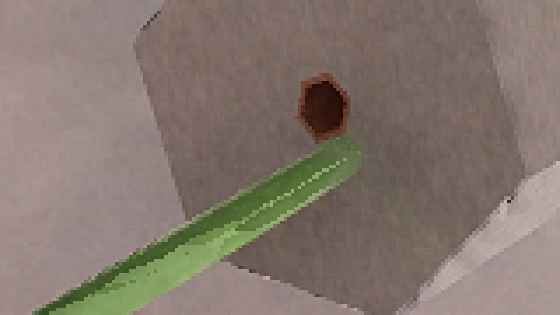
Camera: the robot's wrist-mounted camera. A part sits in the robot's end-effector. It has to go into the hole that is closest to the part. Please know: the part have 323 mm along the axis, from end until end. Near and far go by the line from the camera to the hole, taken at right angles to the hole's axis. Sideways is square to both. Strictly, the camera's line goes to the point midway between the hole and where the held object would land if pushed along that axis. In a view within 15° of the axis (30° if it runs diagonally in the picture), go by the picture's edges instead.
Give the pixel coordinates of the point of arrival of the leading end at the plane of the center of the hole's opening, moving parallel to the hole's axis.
(352,151)
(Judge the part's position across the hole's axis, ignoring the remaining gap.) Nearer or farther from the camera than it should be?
nearer
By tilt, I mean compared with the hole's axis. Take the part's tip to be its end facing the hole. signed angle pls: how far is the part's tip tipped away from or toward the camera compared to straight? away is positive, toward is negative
+5.9°
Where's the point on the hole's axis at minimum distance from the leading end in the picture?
(318,110)
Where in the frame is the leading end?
(347,153)
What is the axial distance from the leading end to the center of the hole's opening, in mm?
0.9 mm
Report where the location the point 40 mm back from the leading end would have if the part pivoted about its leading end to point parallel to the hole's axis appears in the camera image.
(98,279)
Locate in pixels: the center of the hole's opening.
(323,107)
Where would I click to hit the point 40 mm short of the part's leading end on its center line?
(147,267)
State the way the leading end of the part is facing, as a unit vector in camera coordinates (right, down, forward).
[0.35, -0.18, 0.92]
